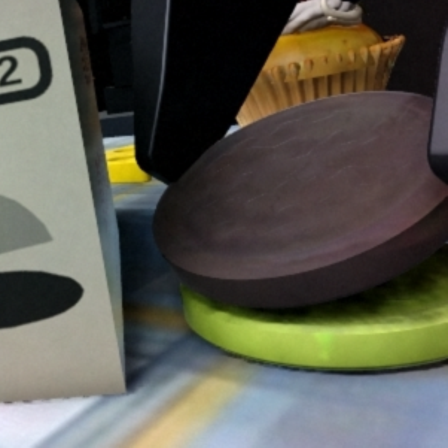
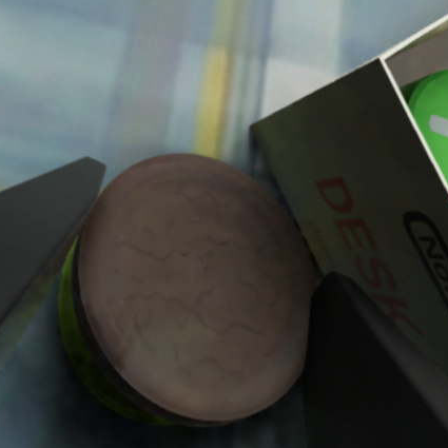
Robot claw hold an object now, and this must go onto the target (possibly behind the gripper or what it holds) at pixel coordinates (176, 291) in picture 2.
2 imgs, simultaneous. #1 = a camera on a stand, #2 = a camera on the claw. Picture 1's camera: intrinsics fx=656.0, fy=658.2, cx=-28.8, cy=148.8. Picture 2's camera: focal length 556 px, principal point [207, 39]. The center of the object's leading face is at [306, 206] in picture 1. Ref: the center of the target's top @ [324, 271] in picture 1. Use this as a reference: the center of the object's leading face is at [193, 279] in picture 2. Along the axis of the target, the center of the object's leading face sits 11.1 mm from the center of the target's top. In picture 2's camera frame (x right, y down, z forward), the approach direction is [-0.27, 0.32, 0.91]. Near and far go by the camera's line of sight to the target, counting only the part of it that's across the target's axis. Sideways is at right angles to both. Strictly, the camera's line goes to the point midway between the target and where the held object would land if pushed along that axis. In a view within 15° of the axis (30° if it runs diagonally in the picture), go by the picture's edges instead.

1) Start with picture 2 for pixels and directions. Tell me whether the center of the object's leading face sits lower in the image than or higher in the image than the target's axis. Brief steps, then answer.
Leading end at [193, 279], target at [176, 291]
Gap along the axis ≈ 11.1 mm
Pushed straight on, it lands at [179, 275]
Its miss has a component of 16.1 px toward the top of the picture
Scale that way ≈ 5.5 px/mm
Offset = 16.1 / 5.5 = 2.9 mm
So: Higher
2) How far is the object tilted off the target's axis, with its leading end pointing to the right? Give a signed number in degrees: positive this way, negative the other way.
-9
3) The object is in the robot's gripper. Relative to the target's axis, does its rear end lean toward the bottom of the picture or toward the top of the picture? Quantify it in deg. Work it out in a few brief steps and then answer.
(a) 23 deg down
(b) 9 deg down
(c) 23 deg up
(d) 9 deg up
Leading end at [193, 279]
10 mm back along its center line: [215, 257]
If it were straight, that would be at [208, 283]
The difference has a component of 25.3 px toward the top of the picture
At about 6.48 px/mm, that's 25.3 / 6.48 = 3.9 mm
Its rear end leans asin(3.9 / 10) = 23° that way, so its leading end points toward the bottom of the picture
So: c
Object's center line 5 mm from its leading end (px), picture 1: [293, 180]
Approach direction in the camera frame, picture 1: [0.18, 0.98, 0.08]
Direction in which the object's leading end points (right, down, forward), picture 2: [-0.40, 0.64, 0.65]
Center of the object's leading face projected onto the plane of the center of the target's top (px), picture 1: [316, 277]
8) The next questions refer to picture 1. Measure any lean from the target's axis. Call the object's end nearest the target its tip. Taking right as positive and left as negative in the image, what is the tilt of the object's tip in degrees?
14°
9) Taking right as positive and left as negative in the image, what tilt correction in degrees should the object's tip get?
-14°
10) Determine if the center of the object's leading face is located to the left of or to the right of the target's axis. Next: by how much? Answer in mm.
1.2 mm left
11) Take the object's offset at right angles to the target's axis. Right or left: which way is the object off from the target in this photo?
It's off to the left.
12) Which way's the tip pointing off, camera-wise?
Away from the camera.
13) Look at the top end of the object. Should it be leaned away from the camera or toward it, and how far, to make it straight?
Away from the camera, 21 degrees
